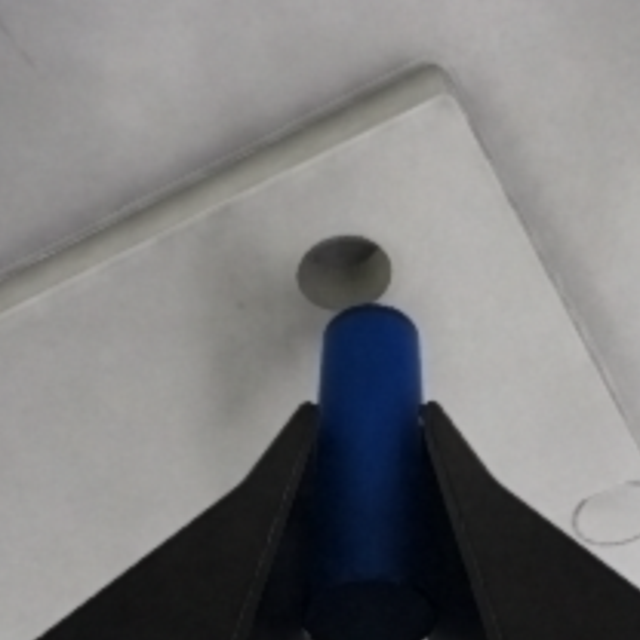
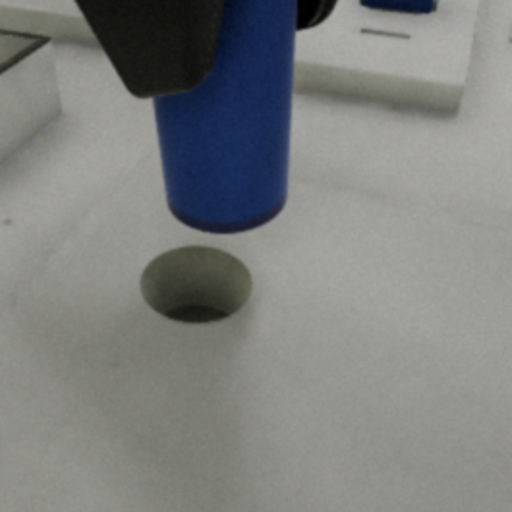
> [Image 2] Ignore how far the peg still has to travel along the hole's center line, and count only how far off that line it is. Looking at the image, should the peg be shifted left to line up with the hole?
Yes
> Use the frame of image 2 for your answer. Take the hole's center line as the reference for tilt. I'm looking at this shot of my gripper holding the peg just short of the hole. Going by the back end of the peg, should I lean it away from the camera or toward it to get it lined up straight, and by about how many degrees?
Away from the camera, 4°
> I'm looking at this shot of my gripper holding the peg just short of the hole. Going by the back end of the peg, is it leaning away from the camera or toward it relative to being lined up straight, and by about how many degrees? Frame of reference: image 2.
Toward the camera, 4°
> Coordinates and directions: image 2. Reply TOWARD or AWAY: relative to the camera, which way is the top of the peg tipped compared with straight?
TOWARD
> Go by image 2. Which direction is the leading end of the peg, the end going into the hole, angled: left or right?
right
